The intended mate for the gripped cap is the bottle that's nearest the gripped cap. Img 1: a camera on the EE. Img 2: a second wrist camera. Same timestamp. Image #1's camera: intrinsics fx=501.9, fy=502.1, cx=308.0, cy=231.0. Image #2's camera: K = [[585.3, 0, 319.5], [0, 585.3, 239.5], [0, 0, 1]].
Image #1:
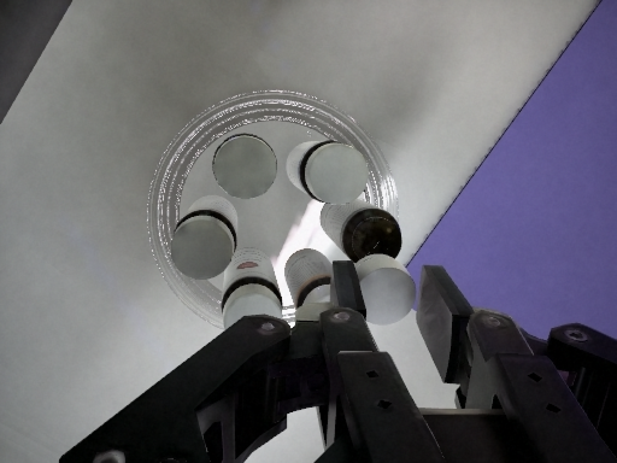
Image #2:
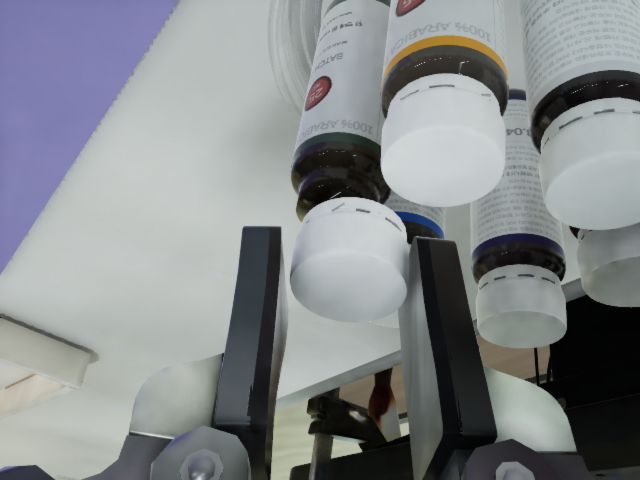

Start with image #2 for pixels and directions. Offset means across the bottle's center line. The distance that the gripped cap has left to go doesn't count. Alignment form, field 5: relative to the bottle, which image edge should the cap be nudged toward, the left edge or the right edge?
Left edge
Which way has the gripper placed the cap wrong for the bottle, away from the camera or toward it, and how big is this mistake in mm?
Toward the camera, 11.4 mm.
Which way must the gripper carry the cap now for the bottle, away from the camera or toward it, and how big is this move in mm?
Away from the camera, 11.4 mm.
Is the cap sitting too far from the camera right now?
No
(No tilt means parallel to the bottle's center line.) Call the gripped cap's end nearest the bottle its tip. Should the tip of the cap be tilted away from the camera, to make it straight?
No
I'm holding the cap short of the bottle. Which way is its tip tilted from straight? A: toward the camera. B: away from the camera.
B
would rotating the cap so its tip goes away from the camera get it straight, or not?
no
